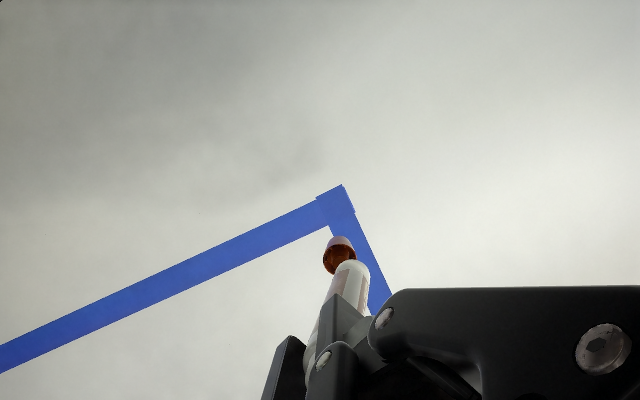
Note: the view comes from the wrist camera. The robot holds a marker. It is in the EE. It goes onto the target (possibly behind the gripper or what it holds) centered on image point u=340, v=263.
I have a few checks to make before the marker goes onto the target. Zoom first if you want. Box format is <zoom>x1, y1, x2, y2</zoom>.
<zoom>300, 240, 400, 340</zoom>
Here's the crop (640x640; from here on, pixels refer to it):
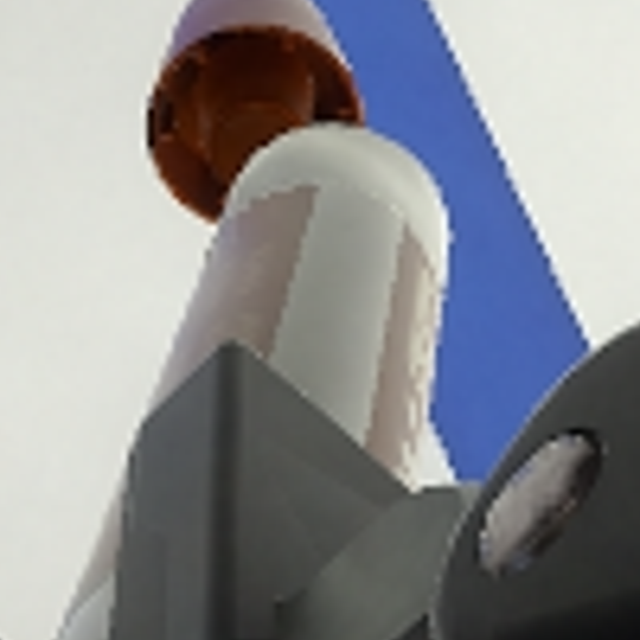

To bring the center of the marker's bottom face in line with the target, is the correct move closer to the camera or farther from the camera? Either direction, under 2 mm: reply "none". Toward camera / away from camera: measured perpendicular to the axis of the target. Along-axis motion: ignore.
none

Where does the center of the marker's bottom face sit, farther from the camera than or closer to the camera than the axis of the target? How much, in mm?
Farther, 1 mm

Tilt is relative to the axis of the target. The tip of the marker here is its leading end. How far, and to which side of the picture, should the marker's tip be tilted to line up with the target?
6° to the left

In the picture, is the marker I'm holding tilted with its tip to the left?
No

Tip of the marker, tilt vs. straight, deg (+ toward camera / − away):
-6°

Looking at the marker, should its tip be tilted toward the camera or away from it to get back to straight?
toward
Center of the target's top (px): (256, 150)
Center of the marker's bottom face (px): (336, 232)
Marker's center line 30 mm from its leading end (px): (303, 361)
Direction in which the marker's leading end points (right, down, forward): [0.15, -0.12, 0.98]
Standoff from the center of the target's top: 17 mm
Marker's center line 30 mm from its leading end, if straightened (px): (357, 401)
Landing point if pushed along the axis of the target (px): (326, 154)
